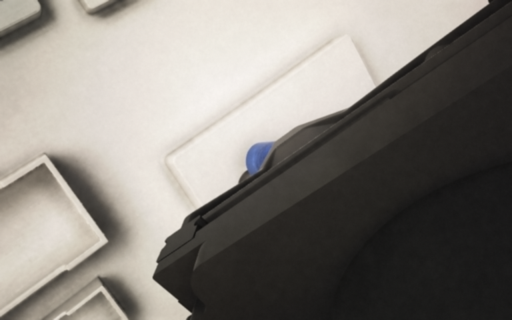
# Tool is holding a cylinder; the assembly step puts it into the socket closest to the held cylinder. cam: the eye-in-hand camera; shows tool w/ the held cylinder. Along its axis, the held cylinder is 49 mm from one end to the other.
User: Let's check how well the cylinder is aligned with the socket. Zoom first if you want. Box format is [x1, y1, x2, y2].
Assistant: [190, 100, 330, 240]
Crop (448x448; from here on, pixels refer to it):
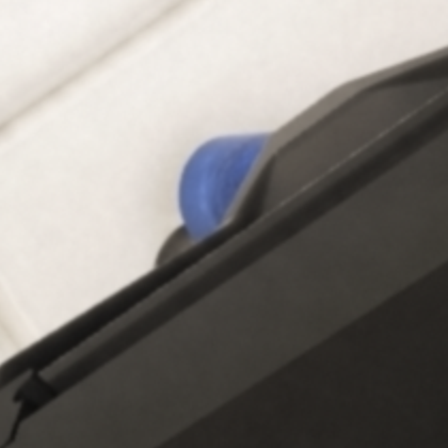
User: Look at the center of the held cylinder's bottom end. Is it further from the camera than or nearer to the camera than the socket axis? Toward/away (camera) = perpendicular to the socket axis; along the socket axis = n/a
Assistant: nearer
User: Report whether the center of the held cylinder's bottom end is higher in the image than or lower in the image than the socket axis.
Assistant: higher
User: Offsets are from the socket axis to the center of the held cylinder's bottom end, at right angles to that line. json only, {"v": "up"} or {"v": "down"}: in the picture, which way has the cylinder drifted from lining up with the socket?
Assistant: {"v": "up"}
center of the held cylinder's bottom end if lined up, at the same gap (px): (241, 282)
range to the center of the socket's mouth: 20.6 cm
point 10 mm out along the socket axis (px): (242, 283)
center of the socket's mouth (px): (209, 277)
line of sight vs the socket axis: 25.6°
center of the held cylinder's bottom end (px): (229, 196)
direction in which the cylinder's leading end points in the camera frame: [-0.42, 0.01, 0.91]
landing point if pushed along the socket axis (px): (198, 195)
